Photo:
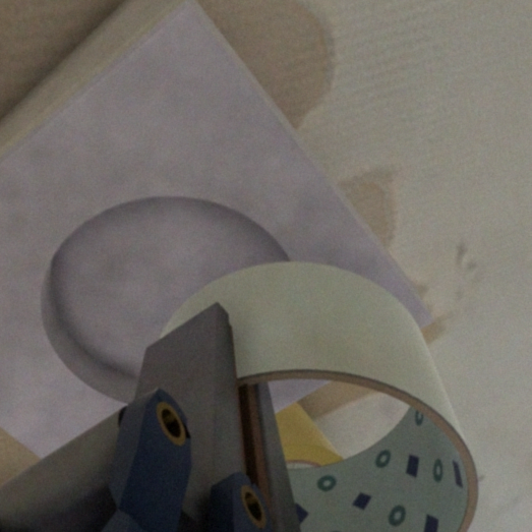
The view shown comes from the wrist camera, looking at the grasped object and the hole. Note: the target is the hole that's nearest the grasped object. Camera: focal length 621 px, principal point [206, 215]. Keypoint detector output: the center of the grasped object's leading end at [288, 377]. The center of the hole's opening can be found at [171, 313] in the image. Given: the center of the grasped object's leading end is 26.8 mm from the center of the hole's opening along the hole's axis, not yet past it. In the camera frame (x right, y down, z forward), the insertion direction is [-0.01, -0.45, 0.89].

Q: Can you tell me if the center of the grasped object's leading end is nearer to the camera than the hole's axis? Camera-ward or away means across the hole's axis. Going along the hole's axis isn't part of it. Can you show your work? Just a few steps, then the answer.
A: Leading end at [288, 377], hole at [171, 313]
Gap along the axis ≈ 26.8 mm
Pushed straight in, it lands at [278, 323]
Its miss has a component of 16.6 px further from the camera
Scale that way ≈ 2.44 px/mm
Offset = 16.6 / 2.44 = 6.8 mm
Final answer: No

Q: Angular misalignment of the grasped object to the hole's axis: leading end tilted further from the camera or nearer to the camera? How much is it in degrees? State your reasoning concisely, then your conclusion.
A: Leading end at [288, 377]
30 mm back along its center line: [295, 457]
If it were straight, that would be at [304, 458]
The difference has a component of 1.2 px nearer to the camera
At about 2.79 px/mm, that's 1.2 / 2.79 = 0.4 mm
Its back end leans asin(0.4 / 30) = 1° that way, so its leading end points further from the camera
Final answer: Further, 1°

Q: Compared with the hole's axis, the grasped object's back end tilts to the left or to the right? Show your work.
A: Leading end at [288, 377]
30 mm back along its center line: [295, 457]
If it were straight, that would be at [304, 458]
The difference has a component of 8.6 px to the left
At about 3.93 px/mm, that's 8.6 / 3.93 = 2.2 mm
Its back end leans asin(2.2 / 30) = 4° that way, so its leading end points to the right
Final answer: Left

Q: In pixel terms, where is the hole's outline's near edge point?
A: [157, 195]

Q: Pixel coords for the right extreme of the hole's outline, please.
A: [301, 304]

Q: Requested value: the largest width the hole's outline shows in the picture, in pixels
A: 261 px

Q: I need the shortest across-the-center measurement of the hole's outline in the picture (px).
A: 213 px

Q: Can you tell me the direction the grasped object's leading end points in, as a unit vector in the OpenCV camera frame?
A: [0.06, -0.44, 0.89]

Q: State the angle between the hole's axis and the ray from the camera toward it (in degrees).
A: 36°

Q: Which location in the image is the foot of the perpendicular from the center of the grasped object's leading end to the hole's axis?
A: [168, 367]
